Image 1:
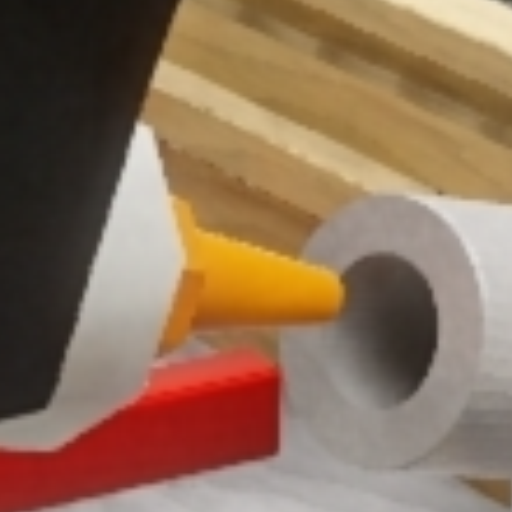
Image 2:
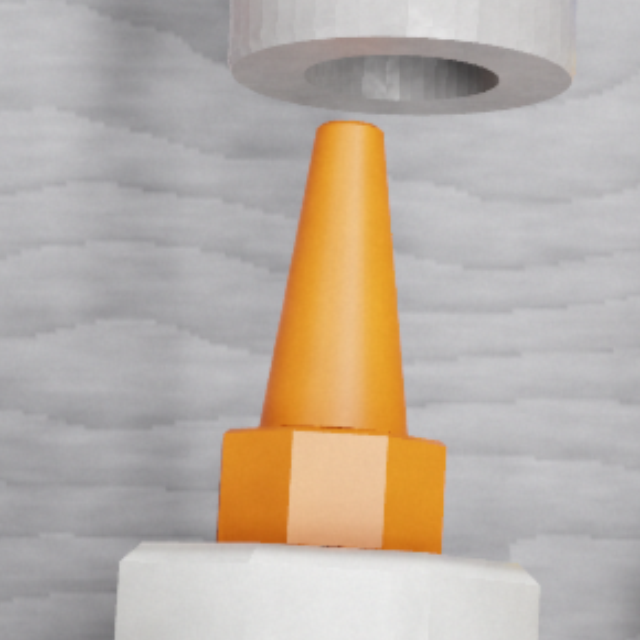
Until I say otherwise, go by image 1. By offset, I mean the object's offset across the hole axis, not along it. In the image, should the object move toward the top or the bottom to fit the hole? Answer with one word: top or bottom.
bottom
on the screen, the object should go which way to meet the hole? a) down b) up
a
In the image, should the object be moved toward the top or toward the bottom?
Bottom
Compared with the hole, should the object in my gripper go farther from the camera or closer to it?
It should go closer to the camera.
